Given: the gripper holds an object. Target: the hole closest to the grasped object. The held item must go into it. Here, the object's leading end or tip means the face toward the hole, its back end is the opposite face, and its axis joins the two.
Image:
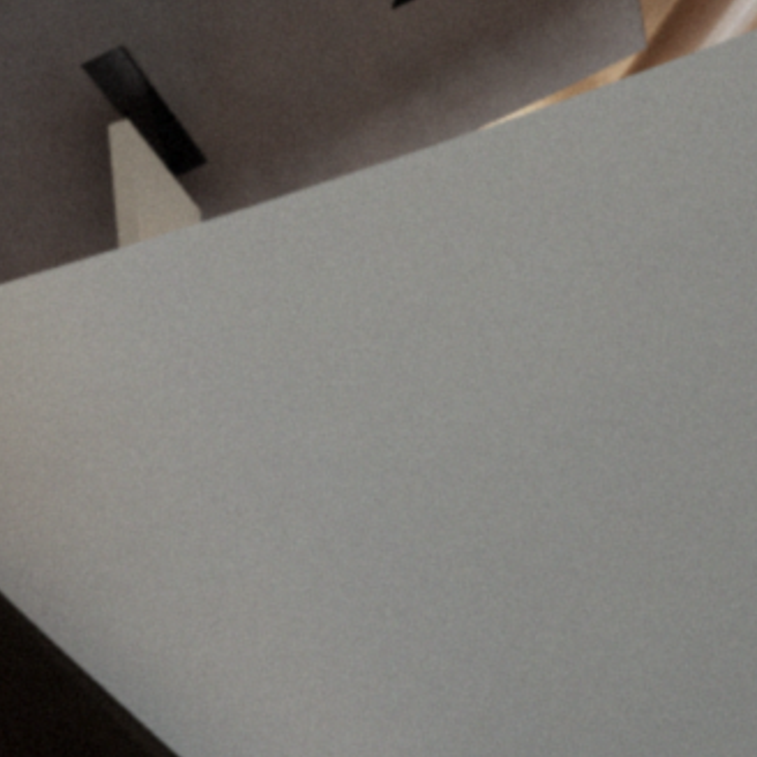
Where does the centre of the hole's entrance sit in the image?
(148, 116)
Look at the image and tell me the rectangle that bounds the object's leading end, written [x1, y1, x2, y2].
[108, 118, 199, 213]
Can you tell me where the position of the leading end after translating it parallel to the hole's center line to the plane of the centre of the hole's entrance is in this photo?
(153, 159)
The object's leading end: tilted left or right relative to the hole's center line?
right
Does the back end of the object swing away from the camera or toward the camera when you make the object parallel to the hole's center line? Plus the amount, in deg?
toward, 3°
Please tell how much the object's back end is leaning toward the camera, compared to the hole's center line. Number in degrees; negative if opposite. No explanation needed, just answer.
-3
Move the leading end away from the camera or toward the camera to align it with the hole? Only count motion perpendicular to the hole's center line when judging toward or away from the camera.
toward
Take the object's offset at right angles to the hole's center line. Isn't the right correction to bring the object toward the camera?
Yes
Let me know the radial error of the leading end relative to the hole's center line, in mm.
8.6 mm
